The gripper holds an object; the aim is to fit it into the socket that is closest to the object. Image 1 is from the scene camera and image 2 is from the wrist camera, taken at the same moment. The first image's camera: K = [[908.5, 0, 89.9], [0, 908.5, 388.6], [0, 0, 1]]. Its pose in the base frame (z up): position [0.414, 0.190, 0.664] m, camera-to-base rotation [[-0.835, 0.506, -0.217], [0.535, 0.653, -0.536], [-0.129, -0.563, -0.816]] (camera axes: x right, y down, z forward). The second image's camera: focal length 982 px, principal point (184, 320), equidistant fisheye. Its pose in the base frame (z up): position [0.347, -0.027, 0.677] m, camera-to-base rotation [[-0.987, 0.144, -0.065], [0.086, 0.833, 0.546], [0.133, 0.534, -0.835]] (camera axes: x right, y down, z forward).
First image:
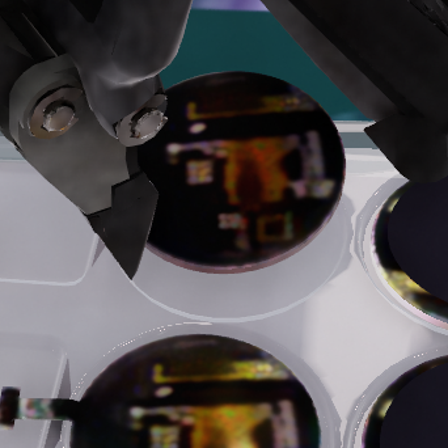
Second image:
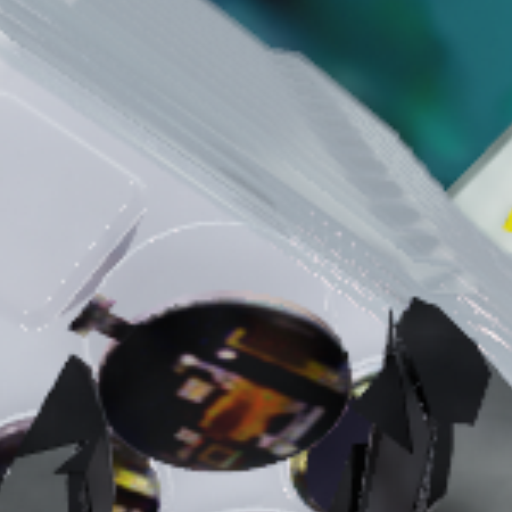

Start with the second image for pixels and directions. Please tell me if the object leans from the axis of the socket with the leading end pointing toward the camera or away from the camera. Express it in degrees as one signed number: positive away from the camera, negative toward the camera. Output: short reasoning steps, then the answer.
Leading end at (223, 382)
10 mm back along its center line: (225, 425)
If it were straight, that would be at (233, 416)
The difference has a component of 7.1 px away from the camera
At about 4.47 px/mm, that's 7.1 / 4.47 = 1.6 mm
Its rear end leans asin(1.6 / 10) = 9° that way, so its leading end points toward the camera
So: -9

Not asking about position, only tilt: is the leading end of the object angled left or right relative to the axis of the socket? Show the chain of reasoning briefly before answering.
Leading end at (223, 382)
10 mm back along its center line: (225, 425)
If it were straight, that would be at (233, 416)
The difference has a component of 9.8 px left
At about 5.82 px/mm, that's 9.8 / 5.82 = 1.7 mm
Its rear end leans asin(1.7 / 10) = 10° that way, so its leading end points right
So: right

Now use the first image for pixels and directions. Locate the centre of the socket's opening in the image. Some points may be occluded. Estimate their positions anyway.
(228, 227)

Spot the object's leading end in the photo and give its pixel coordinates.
(226, 173)

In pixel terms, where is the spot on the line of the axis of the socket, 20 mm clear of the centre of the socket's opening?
(228, 154)

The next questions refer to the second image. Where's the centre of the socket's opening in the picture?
(211, 339)

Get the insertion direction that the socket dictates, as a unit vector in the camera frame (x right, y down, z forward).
[-0.13, -0.53, 0.84]

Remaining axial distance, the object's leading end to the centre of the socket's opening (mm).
14.9 mm

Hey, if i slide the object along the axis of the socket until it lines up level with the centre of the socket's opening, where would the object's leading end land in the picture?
(211, 337)

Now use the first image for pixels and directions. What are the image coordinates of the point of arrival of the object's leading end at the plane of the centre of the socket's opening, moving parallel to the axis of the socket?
(227, 226)

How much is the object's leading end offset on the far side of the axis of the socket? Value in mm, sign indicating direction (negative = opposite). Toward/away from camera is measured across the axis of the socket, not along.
0.3
